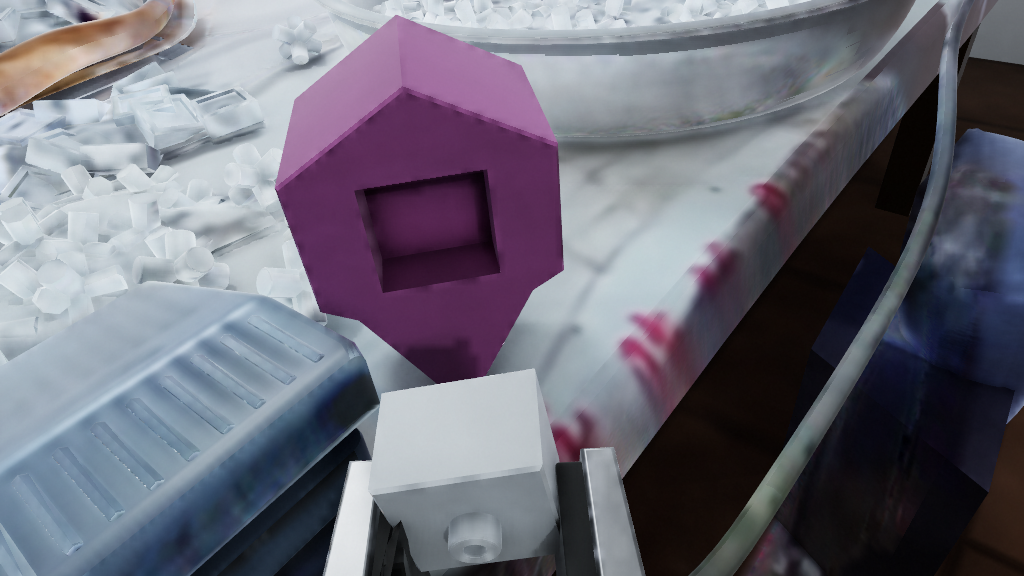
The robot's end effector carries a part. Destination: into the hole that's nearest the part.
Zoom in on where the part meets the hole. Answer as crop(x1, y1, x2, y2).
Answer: crop(200, 36, 740, 576)
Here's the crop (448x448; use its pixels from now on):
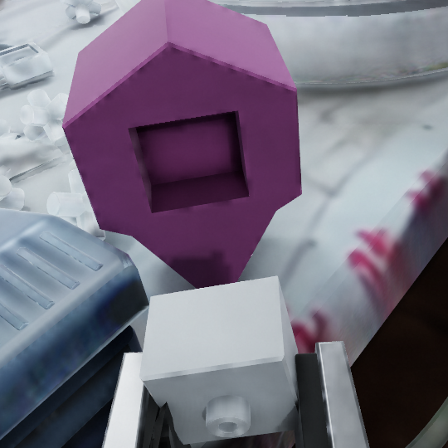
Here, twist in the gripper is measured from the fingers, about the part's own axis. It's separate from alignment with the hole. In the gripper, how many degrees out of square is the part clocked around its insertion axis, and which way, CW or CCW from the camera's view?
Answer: 9.6° CCW
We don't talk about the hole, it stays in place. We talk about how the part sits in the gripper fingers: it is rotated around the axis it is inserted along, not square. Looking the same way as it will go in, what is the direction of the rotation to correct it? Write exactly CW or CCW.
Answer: CW
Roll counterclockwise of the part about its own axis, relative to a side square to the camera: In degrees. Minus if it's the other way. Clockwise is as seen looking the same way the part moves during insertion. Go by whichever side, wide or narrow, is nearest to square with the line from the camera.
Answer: 13.7
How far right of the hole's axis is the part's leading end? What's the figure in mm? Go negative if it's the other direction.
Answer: 2.4
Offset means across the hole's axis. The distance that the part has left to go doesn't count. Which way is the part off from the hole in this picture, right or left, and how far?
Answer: Right, 2.4 mm
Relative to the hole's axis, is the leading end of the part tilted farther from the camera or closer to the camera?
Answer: closer
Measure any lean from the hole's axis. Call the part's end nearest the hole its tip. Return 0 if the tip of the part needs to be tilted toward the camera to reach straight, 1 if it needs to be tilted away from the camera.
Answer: 1
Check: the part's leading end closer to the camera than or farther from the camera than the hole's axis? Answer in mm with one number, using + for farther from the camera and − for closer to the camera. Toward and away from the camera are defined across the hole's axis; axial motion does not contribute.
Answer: 4.2
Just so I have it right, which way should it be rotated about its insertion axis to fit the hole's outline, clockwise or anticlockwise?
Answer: Clockwise
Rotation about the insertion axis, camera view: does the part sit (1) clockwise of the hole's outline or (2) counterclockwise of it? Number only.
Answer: 2
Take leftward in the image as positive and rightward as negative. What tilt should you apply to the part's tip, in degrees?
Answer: 7.2°
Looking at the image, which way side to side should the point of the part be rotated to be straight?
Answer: Left
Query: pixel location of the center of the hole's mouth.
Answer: [192, 164]
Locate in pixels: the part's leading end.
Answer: [228, 323]
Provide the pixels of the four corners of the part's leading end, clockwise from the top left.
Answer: [150, 294], [277, 273], [297, 348], [187, 364]
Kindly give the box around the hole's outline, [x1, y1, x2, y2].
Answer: [127, 110, 249, 213]
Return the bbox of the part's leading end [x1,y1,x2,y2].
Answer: [150, 273, 297, 364]
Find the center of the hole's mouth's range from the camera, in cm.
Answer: 10.7 cm
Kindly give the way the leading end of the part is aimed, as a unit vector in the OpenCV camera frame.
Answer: [-0.04, -0.66, 0.75]
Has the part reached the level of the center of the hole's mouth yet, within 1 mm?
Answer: no
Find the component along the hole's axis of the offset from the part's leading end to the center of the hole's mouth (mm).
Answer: 36.0 mm
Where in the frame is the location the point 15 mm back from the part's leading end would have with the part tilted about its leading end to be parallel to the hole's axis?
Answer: [242, 415]
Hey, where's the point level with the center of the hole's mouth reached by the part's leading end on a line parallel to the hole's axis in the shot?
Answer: [207, 180]
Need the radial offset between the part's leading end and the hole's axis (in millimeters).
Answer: 4.8 mm
